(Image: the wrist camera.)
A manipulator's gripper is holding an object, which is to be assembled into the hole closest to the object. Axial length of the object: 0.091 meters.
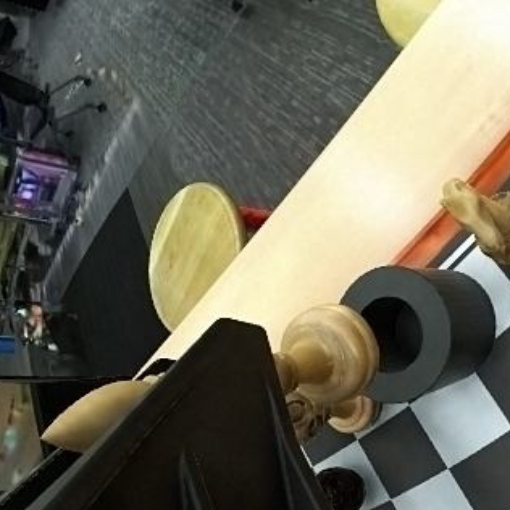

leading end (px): [336, 351]
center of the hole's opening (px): [387, 335]
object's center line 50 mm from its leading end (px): [210, 398]
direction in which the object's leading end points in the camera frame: [0.69, 0.06, 0.72]
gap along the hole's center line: 48.8 mm
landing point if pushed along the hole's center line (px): [414, 339]
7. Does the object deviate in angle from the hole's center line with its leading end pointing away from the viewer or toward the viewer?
away
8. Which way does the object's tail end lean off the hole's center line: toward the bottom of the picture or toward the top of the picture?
down
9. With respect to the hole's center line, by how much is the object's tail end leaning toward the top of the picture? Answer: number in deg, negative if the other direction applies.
-9
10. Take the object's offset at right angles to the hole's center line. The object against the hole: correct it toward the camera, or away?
away
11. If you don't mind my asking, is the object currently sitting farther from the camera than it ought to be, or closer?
closer
